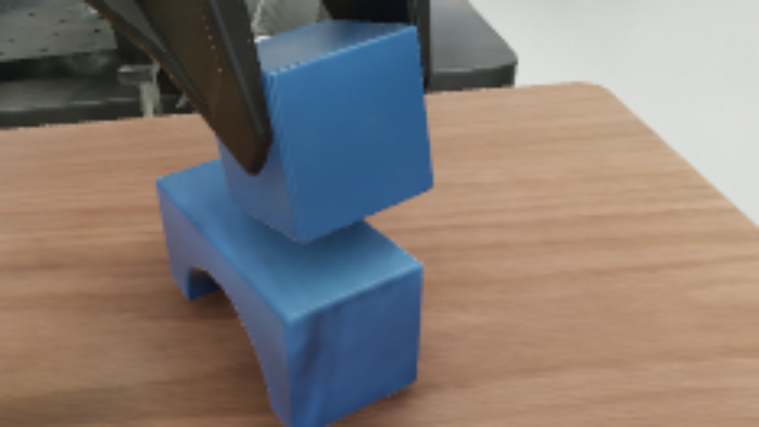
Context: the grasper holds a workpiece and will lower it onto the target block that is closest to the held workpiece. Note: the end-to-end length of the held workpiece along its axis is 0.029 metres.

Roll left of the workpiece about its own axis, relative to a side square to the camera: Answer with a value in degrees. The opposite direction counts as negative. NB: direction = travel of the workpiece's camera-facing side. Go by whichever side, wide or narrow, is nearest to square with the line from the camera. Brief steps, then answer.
Across its bottom, its midline runs from [262, 223] to [389, 171]
Square to the camera, that would run from [253, 210] to [404, 183]
So it's rolled about 29° right
Final answer: -29
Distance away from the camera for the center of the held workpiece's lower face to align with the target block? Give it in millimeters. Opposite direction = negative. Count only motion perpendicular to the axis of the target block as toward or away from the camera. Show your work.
Bottom at [327, 196], target block at [272, 214]
Gap along the axis ≈ 6.4 mm
Pushed straight on, it lands at [328, 225]
Its miss has a component of 14.0 px closer to the camera
Scale that way ≈ 2.73 px/mm
Offset = 14.0 / 2.73 = 5.1 mm
Final answer: +5.1
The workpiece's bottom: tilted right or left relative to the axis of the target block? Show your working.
Bottom at [327, 196]
20 mm back along its center line: [310, 94]
If it were straight, that would be at [324, 98]
The difference has a component of 14.0 px left
At about 5.73 px/mm, that's 14.0 / 5.73 = 2.4 mm
Its top leans asin(2.4 / 20) = 7° that way, so its bottom points right
Final answer: right
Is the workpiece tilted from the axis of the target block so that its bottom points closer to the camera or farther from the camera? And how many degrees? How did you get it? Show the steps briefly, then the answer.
If it were straight, the workpiece would be seen about 59° from end-on
It's seen about 67° from end-on
Its top leans 67 - 59 = 8° farther from the camera, so its bottom points closer to the camera
Final answer: 8° closer
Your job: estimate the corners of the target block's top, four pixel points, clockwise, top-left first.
[152, 177], [261, 141], [427, 263], [287, 322]
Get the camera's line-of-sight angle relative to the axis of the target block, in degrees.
58
